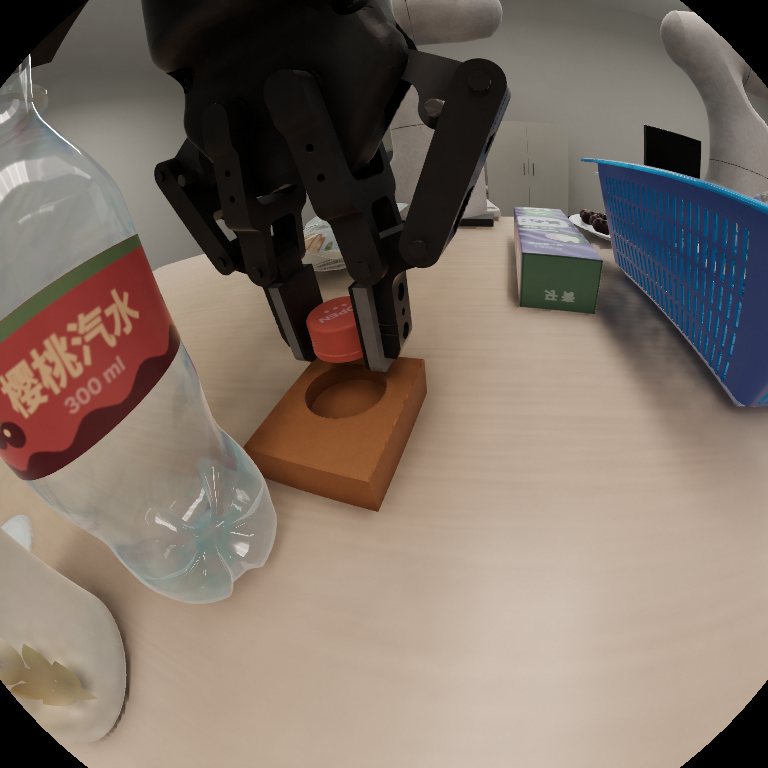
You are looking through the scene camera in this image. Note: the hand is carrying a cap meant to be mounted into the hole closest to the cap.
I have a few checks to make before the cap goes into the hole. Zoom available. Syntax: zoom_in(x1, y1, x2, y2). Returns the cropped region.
zoom_in(250, 260, 420, 430)
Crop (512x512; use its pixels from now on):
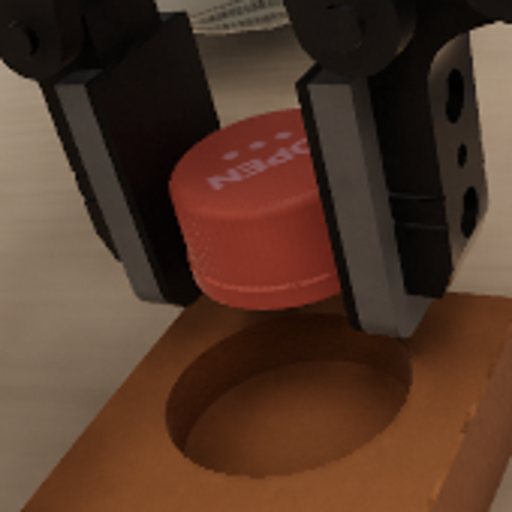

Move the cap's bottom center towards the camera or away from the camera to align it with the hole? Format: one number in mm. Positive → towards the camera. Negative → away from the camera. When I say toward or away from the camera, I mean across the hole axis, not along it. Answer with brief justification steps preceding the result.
Bottom at (293, 246), hole at (286, 387)
Gap along the axis ≈ 14.5 mm
Pushed straight in, it lands at (313, 329)
Its miss has a component of 49.9 px away from the camera
Scale that way ≈ 4.12 px/mm
Offset = 49.9 / 4.12 = 12.1 mm
Final answer: 12.1

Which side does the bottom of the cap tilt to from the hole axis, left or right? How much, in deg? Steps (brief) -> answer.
Bottom at (293, 246)
10 mm back along its center line: (278, 185)
If it were straight, that would be at (278, 183)
The difference has a component of 1.2 px left
At about 7.46 px/mm, that's 1.2 / 7.46 = 0.2 mm
Its tail end leans asin(0.2 / 10) = 1° that way, so its bottom points right
Final answer: 1 degree right

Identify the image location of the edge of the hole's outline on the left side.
(165, 419)

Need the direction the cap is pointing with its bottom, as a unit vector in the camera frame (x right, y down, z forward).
[0.15, 0.74, 0.65]

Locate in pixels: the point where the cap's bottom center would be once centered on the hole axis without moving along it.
(263, 301)

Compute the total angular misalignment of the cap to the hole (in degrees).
3
